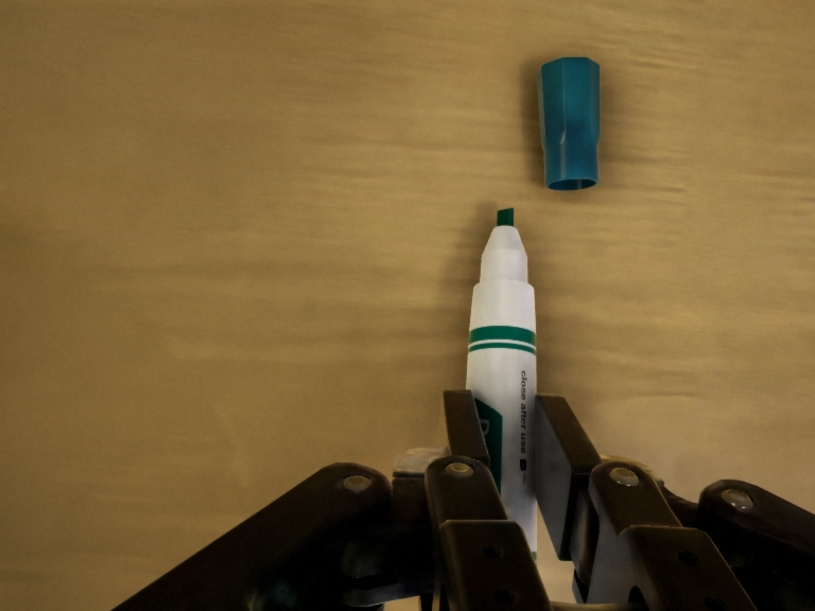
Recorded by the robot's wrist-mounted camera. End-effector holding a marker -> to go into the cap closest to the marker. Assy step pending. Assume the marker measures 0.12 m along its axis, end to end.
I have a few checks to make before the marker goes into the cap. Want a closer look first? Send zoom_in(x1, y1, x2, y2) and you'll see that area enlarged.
zoom_in(360, 140, 670, 450)
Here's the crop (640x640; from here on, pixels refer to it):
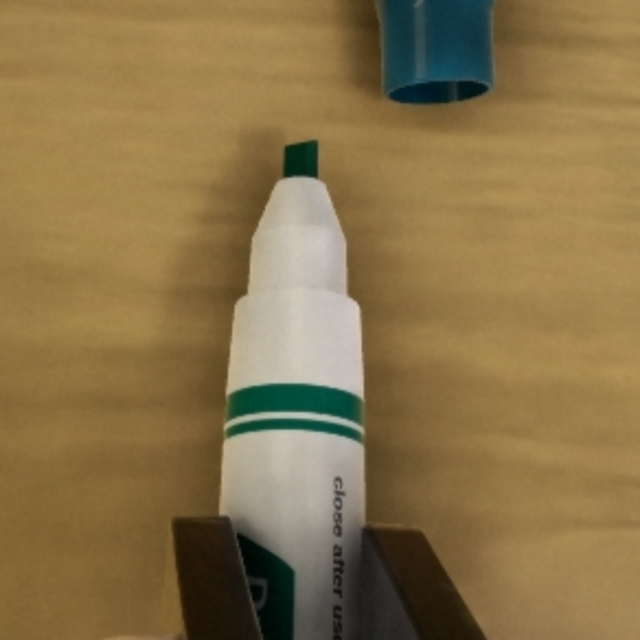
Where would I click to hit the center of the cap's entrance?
[438, 92]
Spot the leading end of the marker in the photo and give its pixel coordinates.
[304, 136]
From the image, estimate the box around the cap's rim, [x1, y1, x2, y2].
[389, 80, 488, 103]
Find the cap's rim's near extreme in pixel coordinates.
[440, 80]
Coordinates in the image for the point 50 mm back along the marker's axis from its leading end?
[294, 508]
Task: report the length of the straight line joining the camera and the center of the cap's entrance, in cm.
20.0 cm
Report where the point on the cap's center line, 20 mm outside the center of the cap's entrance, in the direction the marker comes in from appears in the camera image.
[444, 240]
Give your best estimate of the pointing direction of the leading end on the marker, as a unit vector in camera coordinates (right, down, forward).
[0.07, -0.95, 0.31]
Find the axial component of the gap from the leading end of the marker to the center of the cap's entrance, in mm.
5.9 mm
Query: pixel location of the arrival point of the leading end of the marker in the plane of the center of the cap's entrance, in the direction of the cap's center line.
[303, 92]
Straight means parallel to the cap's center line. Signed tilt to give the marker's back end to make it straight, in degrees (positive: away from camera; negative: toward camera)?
+15°
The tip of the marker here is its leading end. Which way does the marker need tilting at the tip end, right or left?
Left
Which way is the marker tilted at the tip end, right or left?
Right
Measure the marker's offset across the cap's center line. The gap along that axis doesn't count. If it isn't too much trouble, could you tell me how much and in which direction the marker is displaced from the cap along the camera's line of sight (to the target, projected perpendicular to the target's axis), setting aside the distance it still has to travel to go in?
4.6 mm toward the camera
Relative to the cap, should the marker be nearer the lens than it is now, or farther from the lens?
Farther
